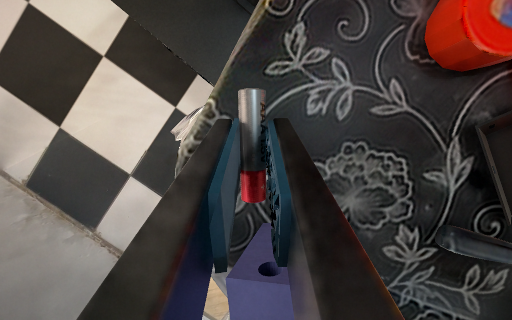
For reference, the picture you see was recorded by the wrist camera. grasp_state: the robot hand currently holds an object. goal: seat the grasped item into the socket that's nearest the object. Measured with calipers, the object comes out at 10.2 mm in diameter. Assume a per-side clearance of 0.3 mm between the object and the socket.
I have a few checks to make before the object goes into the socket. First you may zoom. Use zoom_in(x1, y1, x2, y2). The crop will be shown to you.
zoom_in(180, 110, 390, 320)
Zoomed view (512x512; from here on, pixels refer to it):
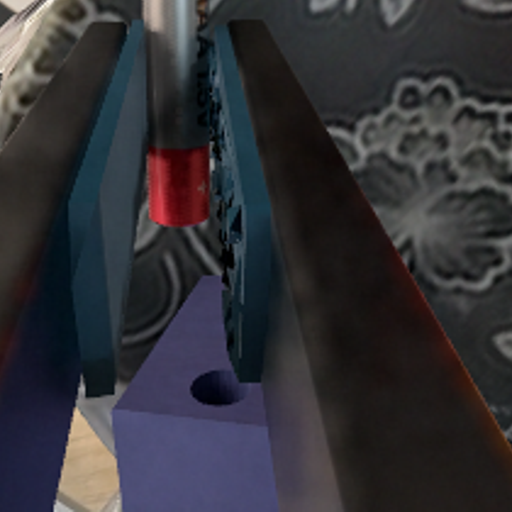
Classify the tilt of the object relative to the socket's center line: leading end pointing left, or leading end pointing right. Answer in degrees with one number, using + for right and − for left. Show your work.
Leading end at x=179, y=222
30 mm back along its center line: x=176, y=43
If it were straight, that would be at x=161, y=43
The difference has a component of 14.9 px right
At about 6.24 px/mm, that's 14.9 / 6.24 = 2.4 mm
Its back end leans asin(2.4 / 30) = 5° that way, so its leading end points left
Answer: -5
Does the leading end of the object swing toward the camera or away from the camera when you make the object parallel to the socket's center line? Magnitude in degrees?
toward, 4°
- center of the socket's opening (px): x=220, y=386
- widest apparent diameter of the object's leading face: 61 px
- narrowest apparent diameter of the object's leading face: 22 px
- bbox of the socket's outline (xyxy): [190, 369, 251, 406]
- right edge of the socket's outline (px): x=251, y=383
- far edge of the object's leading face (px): x=179, y=212
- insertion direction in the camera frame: [0.09, 0.99, 0.12]
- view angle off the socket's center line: 58°
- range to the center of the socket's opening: 11.0 cm
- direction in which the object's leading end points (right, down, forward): [0.01, 0.98, 0.19]
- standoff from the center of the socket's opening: 31.3 mm
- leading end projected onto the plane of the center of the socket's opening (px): x=196, y=395
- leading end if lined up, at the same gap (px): x=205, y=217
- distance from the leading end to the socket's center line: 4.8 mm
